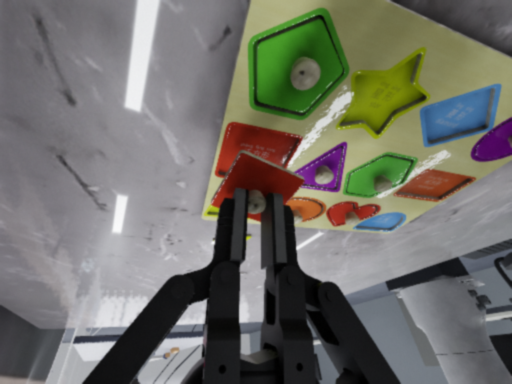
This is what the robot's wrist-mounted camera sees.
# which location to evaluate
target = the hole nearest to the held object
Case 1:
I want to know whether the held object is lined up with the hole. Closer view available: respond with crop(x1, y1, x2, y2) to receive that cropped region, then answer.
crop(180, 70, 340, 230)
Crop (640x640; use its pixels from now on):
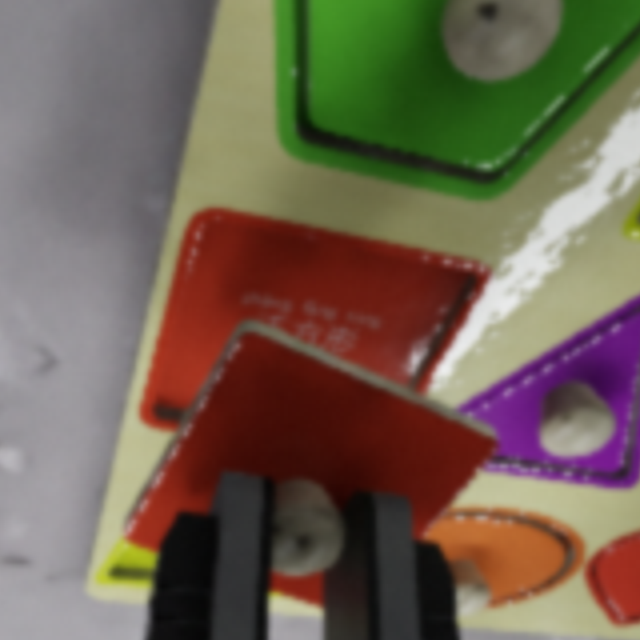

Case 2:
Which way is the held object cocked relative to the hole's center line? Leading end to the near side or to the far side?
far side

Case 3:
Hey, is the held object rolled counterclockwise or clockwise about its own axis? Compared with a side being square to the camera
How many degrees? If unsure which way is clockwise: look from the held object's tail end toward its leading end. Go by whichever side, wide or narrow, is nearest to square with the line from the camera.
34 deg clockwise

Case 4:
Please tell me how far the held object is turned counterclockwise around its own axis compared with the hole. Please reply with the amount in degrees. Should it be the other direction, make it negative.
-13

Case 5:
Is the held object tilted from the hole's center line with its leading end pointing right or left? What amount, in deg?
0 deg
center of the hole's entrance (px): (305, 352)
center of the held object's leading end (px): (304, 478)
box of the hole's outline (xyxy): [149, 216, 484, 451]
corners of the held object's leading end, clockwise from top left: (242, 312), (500, 428), (351, 604), (120, 525)
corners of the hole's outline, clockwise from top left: (203, 216), (484, 274), (380, 451), (149, 419)
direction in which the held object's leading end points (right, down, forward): [-0.06, -0.65, 0.76]
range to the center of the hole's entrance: 15.2 cm
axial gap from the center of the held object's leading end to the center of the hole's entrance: 26.4 mm
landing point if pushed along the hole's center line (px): (291, 352)
